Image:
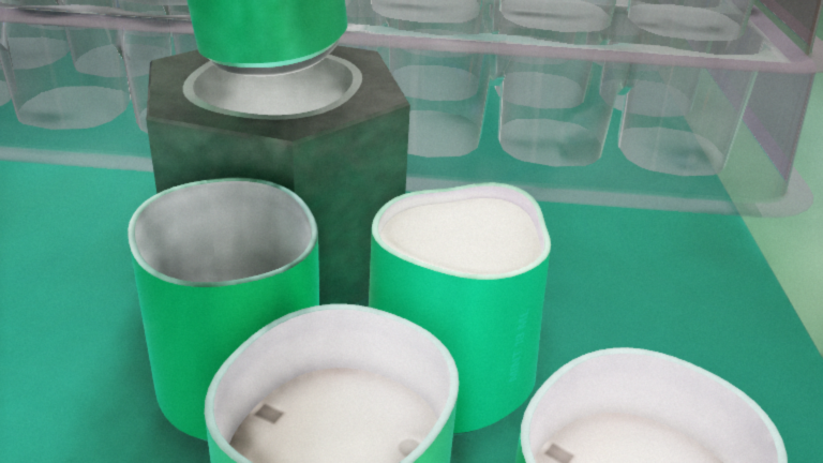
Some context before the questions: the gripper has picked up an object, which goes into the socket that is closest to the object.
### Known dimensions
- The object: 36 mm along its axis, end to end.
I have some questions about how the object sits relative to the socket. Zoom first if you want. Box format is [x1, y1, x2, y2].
[210, 0, 500, 290]
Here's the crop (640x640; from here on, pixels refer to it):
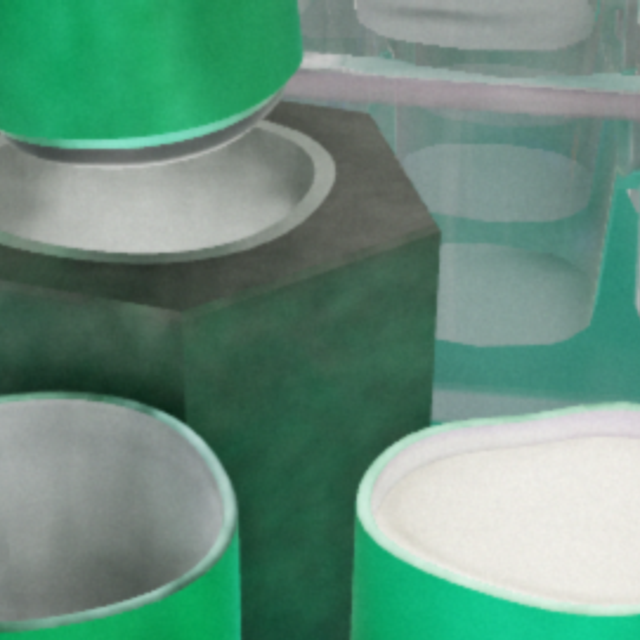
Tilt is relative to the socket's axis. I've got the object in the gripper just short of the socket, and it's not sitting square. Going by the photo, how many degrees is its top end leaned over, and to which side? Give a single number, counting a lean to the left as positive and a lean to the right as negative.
7°
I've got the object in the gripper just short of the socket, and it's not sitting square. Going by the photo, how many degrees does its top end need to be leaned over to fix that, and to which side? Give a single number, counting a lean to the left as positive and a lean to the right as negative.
-7°
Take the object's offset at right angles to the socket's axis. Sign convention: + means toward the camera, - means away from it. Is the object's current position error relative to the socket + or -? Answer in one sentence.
The error is -.
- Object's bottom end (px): (149, 122)
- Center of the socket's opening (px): (143, 176)
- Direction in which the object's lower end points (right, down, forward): [0.06, 0.83, 0.55]
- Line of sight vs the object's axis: 70°
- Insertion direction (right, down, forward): [-0.05, 0.84, 0.54]
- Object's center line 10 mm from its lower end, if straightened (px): (144, 13)
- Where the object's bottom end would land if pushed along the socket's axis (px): (151, 157)
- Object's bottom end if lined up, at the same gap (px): (141, 140)
